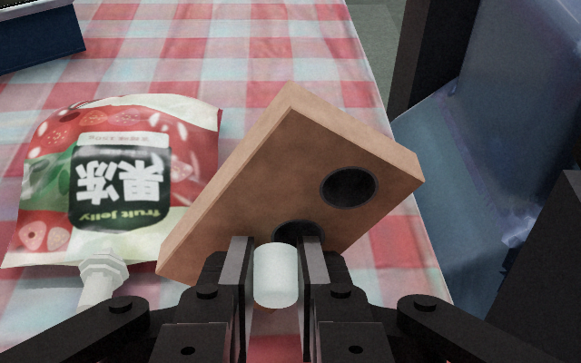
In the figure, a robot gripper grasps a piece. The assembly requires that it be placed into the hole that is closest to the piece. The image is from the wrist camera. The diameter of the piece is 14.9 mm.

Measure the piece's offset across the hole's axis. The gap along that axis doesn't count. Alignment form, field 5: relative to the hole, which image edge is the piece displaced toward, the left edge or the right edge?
Left edge
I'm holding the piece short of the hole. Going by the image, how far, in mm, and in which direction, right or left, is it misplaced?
7 mm, left
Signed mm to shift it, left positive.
-7 mm
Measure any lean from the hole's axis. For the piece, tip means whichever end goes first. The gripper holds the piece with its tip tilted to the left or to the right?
The tip is tilted to the right.
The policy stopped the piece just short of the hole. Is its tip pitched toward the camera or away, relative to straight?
Its tip is pitched toward the camera.
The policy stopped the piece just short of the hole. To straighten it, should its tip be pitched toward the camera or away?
Its tip should be pitched away from the camera.
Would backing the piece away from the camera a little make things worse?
Yes
